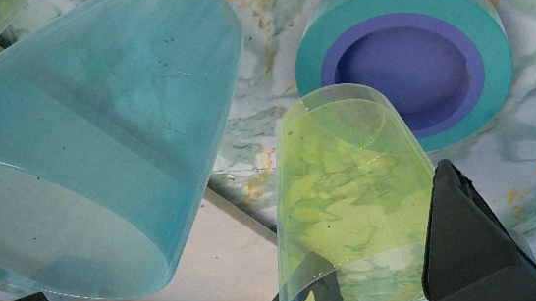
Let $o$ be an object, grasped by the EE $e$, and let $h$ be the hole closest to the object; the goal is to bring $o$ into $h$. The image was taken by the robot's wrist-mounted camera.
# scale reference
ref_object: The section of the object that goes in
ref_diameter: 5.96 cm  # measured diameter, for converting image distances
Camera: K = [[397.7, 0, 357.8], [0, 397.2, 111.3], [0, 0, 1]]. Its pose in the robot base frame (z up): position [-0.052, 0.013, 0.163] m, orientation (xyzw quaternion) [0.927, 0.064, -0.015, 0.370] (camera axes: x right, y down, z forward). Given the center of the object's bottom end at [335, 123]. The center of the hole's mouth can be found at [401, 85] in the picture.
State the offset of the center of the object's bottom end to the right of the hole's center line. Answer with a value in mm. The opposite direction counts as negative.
-29.3

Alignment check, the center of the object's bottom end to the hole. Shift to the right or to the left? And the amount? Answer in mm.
29.3 mm right

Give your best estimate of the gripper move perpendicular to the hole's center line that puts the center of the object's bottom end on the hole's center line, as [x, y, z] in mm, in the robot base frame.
[28.0, 21.3, 0.0]

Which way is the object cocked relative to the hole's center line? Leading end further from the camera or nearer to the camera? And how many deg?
4° nearer

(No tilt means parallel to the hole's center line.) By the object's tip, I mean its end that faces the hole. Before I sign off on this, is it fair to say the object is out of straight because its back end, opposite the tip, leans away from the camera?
Yes

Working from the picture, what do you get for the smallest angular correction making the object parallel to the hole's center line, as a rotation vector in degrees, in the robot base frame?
[-3, -20, 0]

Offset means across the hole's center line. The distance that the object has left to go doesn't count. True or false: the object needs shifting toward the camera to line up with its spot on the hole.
True

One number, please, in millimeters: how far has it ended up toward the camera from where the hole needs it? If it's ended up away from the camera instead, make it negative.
-19.6 mm

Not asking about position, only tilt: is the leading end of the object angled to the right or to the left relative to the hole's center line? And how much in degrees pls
20° left

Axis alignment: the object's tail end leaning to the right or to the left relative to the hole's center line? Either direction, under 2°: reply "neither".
Right
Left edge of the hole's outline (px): [334, 79]
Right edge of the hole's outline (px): [468, 91]
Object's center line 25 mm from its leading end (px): [348, 165]
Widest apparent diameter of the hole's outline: 136 px
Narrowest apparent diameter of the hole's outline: 105 px
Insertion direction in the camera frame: [0.07, -0.68, 0.73]
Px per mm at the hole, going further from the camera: 1.7
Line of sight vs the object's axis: 51°
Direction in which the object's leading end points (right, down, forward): [-0.27, -0.72, 0.64]
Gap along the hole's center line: 9.3 mm
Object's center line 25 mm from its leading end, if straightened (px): [328, 164]
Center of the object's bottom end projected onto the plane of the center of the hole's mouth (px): [337, 110]
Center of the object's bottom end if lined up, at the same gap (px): [401, 98]
